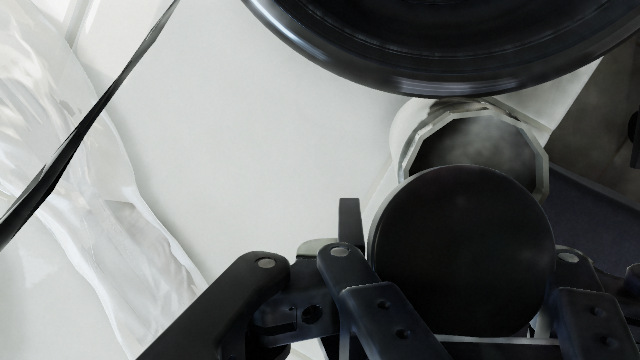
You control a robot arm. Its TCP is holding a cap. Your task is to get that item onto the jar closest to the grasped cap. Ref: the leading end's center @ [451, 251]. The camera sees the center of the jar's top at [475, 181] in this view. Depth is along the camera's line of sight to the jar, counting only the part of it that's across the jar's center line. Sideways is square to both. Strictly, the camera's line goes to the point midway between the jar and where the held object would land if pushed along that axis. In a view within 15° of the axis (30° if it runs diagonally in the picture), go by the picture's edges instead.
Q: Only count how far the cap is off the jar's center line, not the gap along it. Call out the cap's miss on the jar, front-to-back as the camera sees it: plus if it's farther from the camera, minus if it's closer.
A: +11 mm
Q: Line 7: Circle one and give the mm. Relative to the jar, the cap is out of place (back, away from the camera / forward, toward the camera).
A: Back, away from the camera, 11 mm
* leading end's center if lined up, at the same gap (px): [482, 189]
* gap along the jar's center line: 9 mm
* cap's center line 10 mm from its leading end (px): [463, 257]
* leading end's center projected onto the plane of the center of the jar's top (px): [446, 239]
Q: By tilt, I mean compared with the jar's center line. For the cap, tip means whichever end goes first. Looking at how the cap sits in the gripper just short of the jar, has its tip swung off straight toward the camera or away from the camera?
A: Its tip has swung 8° away from the camera.
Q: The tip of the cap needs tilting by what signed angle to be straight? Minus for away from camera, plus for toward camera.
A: +8°
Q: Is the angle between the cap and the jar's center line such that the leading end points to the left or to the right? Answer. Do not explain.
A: left
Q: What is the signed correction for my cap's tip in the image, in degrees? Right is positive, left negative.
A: 13°
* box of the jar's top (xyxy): [403, 110, 549, 248]
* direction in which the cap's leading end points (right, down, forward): [-0.01, 0.00, 1.00]
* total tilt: 15°
